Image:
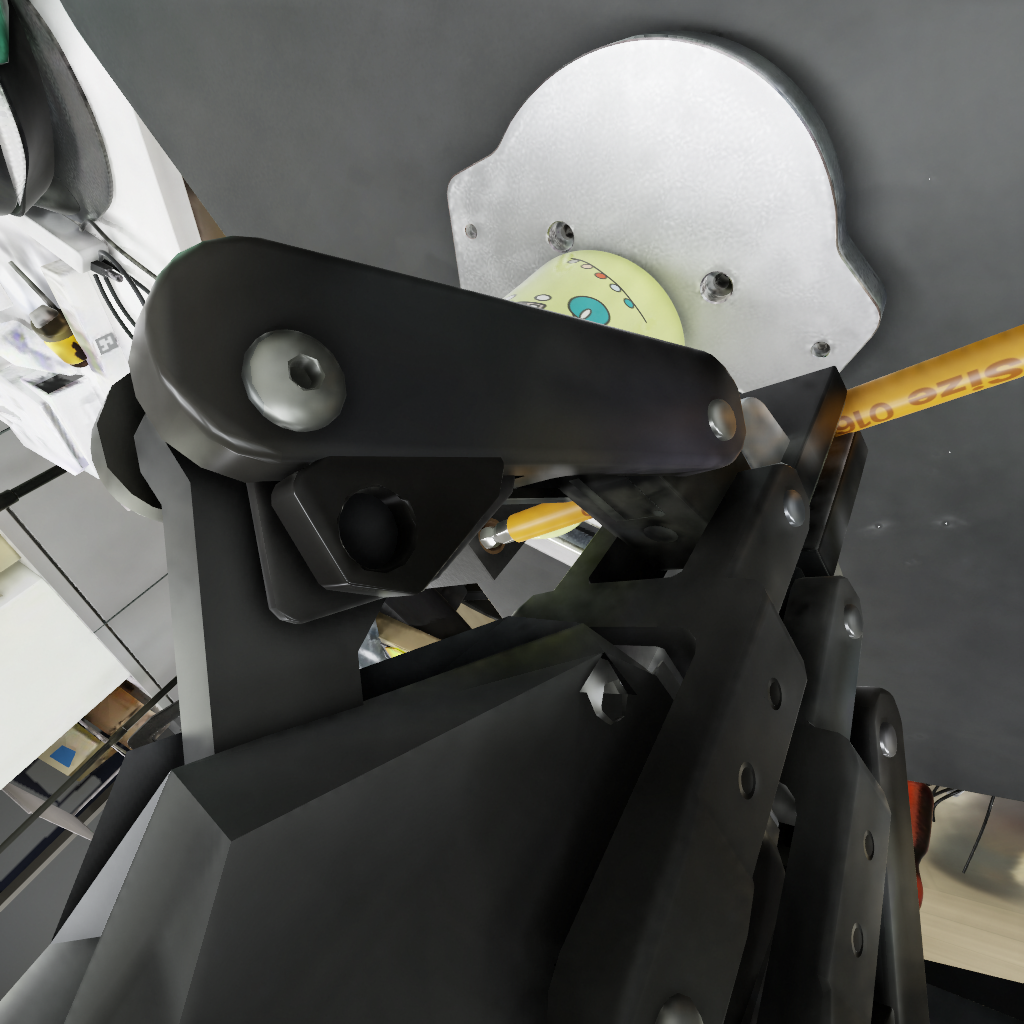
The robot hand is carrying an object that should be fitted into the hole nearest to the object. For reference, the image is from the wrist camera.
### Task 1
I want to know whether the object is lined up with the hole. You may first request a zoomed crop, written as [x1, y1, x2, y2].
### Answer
[440, 460, 580, 600]
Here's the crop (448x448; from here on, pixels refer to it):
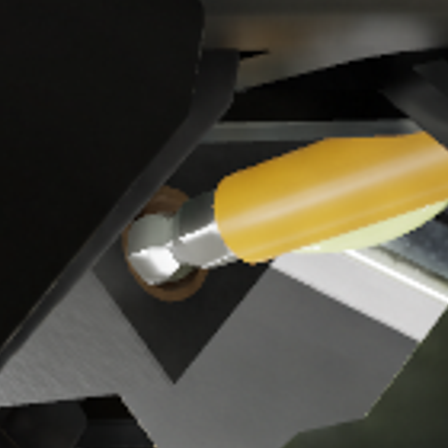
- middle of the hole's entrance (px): (168, 243)
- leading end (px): (144, 254)
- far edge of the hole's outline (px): (202, 236)
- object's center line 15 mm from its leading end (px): (273, 207)
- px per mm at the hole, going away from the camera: 8.4
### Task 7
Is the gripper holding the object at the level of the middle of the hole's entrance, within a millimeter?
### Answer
yes
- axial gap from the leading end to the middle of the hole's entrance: 0.9 mm
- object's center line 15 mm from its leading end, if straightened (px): (260, 231)
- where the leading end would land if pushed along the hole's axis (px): (137, 255)
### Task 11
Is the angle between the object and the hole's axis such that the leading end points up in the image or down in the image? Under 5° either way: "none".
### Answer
down
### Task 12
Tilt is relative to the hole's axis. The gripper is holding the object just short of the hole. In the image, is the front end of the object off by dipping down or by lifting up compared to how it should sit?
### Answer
down
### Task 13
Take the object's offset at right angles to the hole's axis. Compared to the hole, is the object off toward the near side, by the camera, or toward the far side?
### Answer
Toward the near side, 3.7 mm.
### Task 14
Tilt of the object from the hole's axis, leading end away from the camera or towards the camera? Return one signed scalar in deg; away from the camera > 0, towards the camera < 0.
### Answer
-8.8
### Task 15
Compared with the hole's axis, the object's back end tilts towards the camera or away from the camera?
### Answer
away
